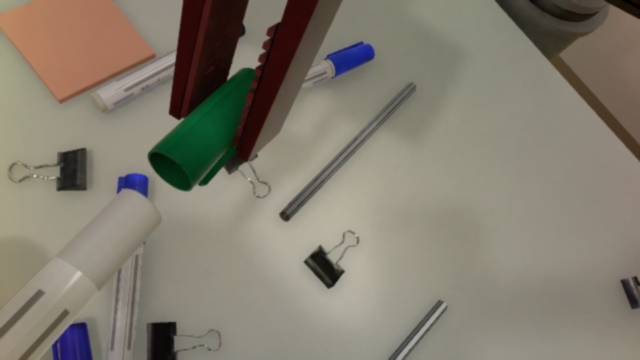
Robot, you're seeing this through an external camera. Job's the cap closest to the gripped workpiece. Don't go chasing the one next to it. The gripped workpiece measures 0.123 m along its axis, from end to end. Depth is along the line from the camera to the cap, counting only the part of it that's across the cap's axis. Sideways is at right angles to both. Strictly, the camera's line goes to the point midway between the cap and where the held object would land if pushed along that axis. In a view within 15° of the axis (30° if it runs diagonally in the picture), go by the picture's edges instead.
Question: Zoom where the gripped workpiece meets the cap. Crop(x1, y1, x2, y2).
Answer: crop(0, 40, 300, 340)
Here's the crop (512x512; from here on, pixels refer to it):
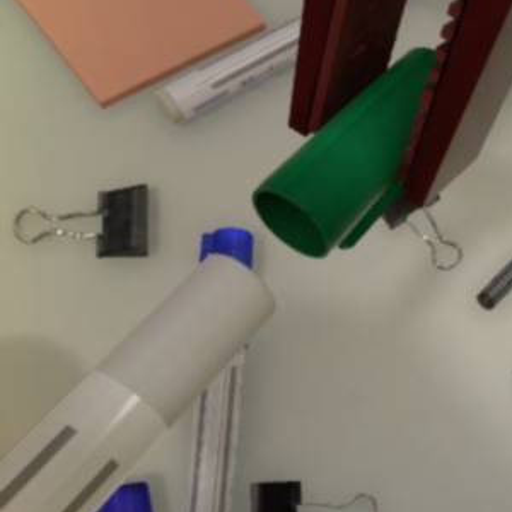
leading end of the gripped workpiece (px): [244, 282]
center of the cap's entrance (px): [290, 224]
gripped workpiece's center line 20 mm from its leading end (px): [149, 380]
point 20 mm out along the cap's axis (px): [205, 311]
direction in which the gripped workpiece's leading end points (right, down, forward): [0.47, -0.67, 0.57]
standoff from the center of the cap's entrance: 0.0132 m
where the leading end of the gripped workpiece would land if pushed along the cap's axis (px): [298, 225]
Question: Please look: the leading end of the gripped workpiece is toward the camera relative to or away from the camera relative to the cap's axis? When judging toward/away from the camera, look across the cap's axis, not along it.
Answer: toward
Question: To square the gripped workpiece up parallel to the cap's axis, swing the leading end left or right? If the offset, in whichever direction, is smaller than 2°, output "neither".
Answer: neither
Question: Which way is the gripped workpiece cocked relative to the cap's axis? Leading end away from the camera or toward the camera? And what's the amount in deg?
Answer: 1° away
